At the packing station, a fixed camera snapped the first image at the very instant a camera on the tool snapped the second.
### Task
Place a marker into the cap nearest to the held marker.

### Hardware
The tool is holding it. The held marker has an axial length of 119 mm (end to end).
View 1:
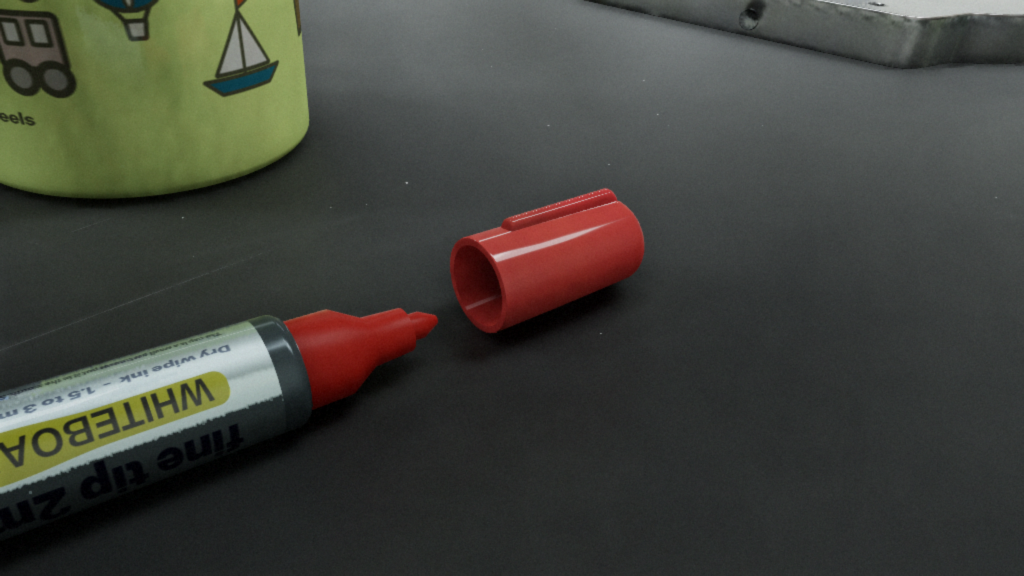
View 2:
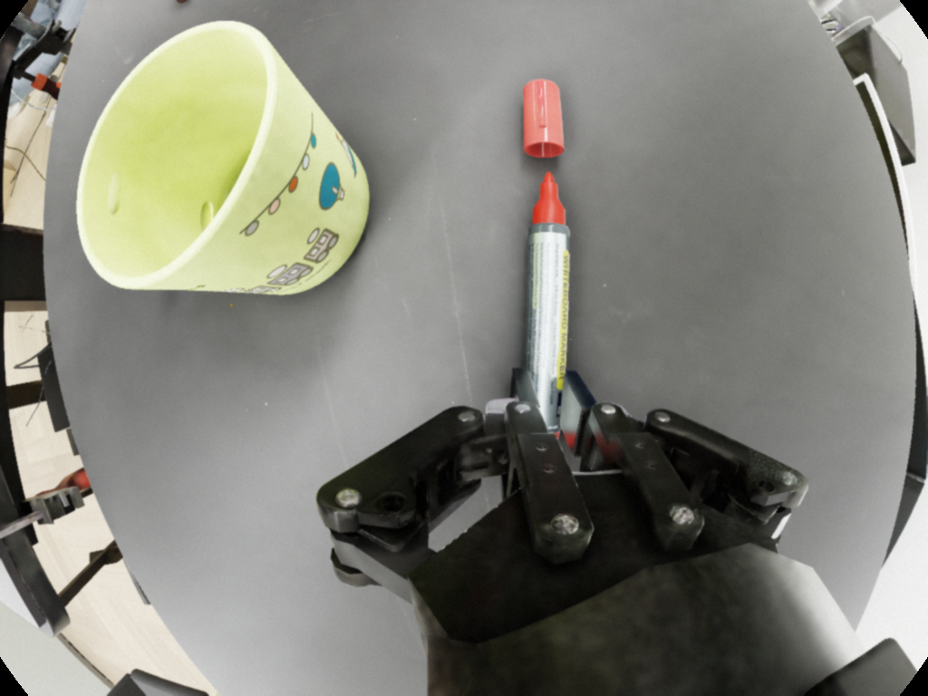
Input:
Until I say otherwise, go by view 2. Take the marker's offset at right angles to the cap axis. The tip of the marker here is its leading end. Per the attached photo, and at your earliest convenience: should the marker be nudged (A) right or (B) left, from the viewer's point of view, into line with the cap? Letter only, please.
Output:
B
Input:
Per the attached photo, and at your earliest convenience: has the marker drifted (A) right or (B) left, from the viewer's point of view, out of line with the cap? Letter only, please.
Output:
A
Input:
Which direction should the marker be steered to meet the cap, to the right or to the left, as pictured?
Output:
It should be steered to the left.
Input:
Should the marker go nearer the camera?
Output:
Yes
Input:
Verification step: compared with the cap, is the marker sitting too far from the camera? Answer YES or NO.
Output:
YES
